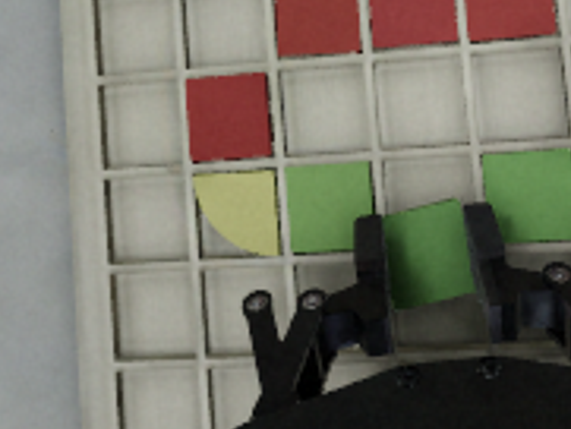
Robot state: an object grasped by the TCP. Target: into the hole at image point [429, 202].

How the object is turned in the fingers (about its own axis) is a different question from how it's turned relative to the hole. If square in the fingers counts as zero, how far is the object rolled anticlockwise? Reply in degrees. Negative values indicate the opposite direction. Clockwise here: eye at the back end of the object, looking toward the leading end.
+8
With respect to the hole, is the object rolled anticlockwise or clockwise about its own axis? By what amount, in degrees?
Anticlockwise, 10 degrees
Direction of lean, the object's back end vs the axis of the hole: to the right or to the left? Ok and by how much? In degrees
Hard to tell from this view: somewhere between 17 degrees left and 19 degrees right. I'd look again from closer, or from another side.
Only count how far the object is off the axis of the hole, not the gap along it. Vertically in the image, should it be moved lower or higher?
Higher
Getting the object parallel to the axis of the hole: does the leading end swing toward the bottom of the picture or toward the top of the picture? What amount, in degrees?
Unclear from this view: probably between 11 degrees up and 26 degrees down. I'd look again from closer, or from another side.
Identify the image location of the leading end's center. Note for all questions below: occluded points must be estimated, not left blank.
(426, 251)
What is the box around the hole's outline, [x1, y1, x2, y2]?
[380, 154, 479, 251]
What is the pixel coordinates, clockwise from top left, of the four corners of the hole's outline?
(380, 160), (471, 154), (479, 246), (388, 251)
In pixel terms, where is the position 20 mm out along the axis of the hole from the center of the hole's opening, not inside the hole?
(430, 220)
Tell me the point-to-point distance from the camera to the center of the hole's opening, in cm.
18.5 cm
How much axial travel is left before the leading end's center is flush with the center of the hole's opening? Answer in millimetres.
Hard to tell from nearly end-on: probably 0 to 11 mm. A side view would settle it.
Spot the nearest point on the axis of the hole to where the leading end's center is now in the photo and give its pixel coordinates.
(429, 205)
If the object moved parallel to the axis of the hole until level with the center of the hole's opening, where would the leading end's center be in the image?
(426, 248)
